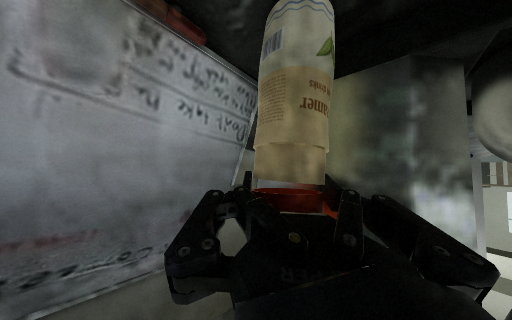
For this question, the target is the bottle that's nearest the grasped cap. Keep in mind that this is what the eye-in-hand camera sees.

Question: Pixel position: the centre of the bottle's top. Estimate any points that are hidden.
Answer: x=286, y=180
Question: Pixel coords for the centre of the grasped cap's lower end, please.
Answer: x=285, y=190
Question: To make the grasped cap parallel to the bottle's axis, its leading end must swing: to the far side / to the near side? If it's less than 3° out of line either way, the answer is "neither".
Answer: neither
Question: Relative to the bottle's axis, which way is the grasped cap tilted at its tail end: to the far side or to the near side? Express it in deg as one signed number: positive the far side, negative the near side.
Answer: -1
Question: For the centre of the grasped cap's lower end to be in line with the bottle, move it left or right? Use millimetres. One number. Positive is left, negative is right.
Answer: -0.5
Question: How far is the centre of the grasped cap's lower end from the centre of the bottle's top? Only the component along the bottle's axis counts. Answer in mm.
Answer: 10.6 mm
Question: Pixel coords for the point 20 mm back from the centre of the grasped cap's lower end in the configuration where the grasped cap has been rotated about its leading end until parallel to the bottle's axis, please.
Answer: x=284, y=209
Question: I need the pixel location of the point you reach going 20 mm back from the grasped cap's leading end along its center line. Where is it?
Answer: x=285, y=209
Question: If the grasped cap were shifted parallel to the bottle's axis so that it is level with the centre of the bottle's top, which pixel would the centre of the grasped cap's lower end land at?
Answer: x=286, y=180
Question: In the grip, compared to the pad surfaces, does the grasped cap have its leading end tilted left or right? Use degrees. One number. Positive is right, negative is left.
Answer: 0
